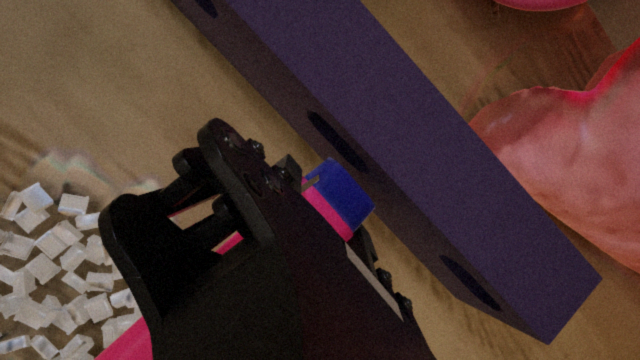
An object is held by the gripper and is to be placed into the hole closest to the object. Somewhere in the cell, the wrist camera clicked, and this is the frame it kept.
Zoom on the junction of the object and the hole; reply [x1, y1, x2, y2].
[250, 70, 430, 250]
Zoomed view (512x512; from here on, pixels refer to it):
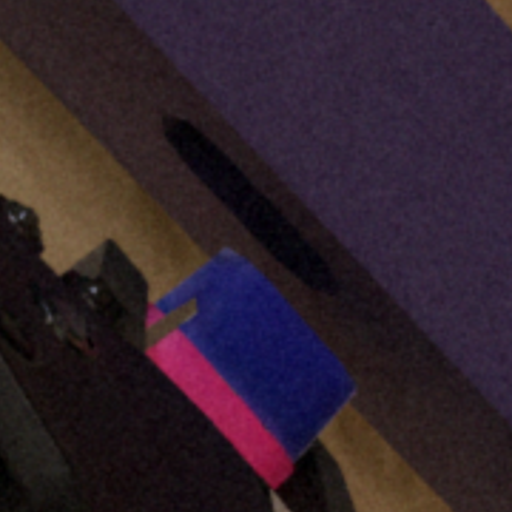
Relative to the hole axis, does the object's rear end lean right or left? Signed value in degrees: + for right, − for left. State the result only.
-2
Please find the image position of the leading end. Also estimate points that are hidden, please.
(290, 321)
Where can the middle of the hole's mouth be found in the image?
(249, 207)
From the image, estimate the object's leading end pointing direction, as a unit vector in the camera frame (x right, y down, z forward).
[0.72, -0.68, 0.15]
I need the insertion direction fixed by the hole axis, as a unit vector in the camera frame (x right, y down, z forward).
[0.69, -0.71, 0.15]
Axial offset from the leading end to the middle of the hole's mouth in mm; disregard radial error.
6.3 mm
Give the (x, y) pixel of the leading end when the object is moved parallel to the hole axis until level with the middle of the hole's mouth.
(326, 283)
